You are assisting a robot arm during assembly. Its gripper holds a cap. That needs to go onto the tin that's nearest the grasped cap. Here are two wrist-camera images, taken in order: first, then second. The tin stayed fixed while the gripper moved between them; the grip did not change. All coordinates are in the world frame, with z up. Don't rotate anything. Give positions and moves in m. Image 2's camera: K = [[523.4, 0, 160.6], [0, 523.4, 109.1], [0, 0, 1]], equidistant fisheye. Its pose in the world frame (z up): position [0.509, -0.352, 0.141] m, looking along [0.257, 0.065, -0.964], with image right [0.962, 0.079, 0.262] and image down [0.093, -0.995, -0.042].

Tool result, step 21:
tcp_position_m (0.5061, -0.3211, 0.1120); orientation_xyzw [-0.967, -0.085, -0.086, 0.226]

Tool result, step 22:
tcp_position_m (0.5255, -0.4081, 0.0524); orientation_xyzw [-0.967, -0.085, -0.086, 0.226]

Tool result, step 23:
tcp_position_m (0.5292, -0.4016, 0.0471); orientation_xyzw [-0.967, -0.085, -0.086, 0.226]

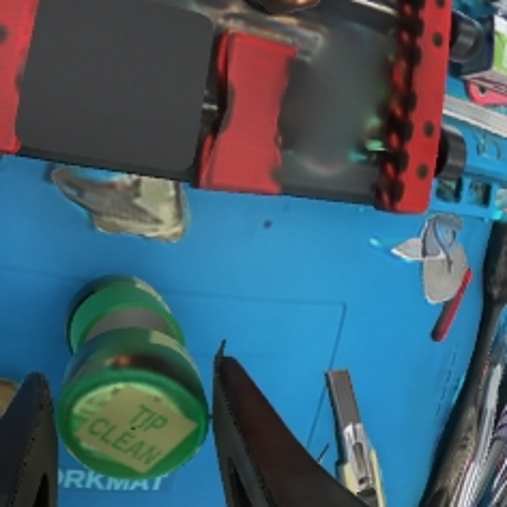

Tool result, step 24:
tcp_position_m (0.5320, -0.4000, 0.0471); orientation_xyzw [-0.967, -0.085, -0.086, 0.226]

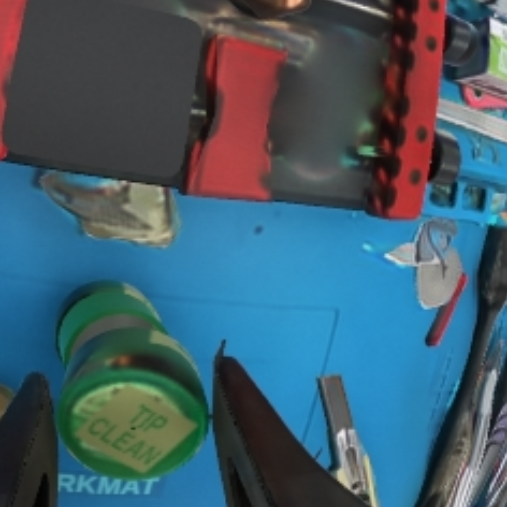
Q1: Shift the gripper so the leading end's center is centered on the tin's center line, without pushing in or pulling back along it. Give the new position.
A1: (0.5310, -0.3975, 0.0471)
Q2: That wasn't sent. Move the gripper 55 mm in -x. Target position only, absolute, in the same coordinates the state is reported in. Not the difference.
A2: (0.4770, -0.4000, 0.0471)
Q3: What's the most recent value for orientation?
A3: [-0.967, -0.085, -0.086, 0.226]
